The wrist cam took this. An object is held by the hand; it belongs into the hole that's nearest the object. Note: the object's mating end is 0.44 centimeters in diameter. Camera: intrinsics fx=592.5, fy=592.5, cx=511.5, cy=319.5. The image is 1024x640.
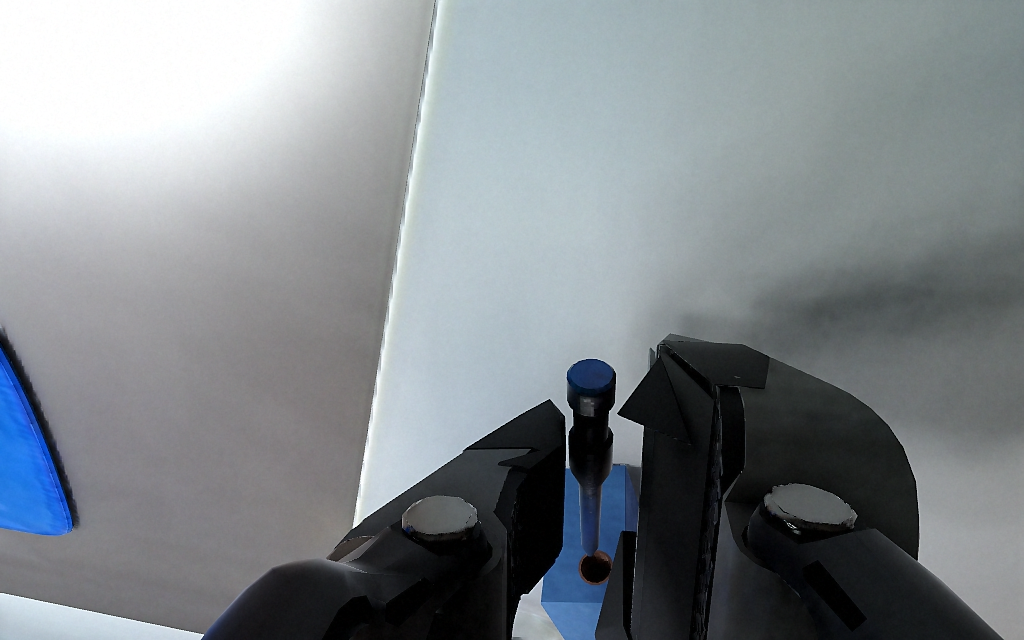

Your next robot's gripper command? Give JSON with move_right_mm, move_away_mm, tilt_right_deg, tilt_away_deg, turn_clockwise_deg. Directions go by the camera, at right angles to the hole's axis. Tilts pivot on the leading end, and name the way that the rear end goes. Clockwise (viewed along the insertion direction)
{"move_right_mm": -0.2, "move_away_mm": 0.2, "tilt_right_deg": -13, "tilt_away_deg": 2, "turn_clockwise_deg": 0}
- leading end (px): [590, 553]
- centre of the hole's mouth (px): [595, 567]
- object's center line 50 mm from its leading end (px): [590, 398]
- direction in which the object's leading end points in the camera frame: [0.08, 0.78, 0.62]
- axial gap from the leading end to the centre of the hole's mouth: 7 mm
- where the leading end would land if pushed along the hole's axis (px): [596, 567]
